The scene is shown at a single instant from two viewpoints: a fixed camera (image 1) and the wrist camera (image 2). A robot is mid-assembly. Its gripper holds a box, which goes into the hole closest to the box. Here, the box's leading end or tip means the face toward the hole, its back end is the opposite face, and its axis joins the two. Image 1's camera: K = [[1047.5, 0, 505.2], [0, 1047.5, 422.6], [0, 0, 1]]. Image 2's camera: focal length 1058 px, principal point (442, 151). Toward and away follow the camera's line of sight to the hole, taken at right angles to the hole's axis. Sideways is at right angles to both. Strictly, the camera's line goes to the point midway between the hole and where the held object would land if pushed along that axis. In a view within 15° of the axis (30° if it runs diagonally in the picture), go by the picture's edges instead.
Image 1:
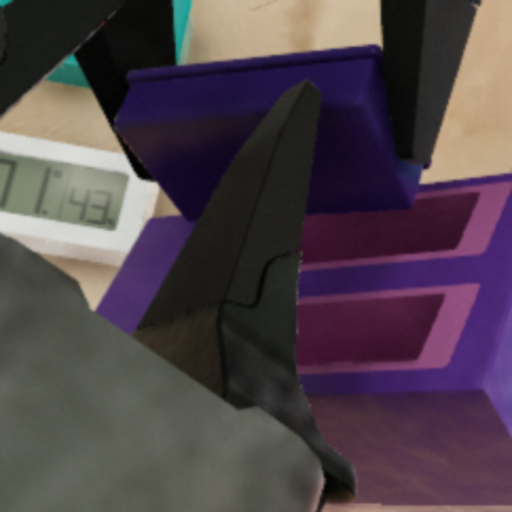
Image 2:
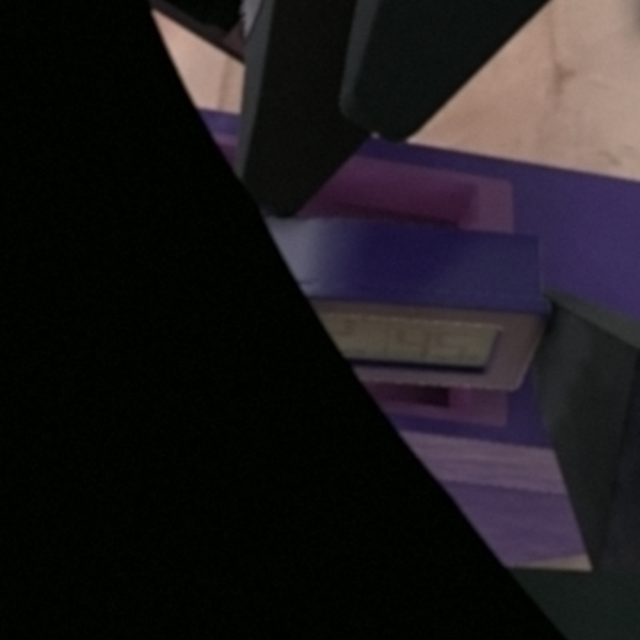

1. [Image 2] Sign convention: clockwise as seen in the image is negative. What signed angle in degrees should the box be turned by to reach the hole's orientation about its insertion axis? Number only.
-2

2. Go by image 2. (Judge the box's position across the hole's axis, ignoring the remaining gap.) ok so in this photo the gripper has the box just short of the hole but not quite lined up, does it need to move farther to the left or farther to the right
farther to the left

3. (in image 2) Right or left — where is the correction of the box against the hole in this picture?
Left

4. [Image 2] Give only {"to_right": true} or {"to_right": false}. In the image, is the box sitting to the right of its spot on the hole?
{"to_right": true}

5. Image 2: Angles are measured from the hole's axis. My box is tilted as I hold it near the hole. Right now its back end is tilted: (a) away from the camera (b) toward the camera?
a

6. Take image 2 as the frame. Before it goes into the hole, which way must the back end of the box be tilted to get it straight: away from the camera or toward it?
The back end must be tilted 5° toward the camera.

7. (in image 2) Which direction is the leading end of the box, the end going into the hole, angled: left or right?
right
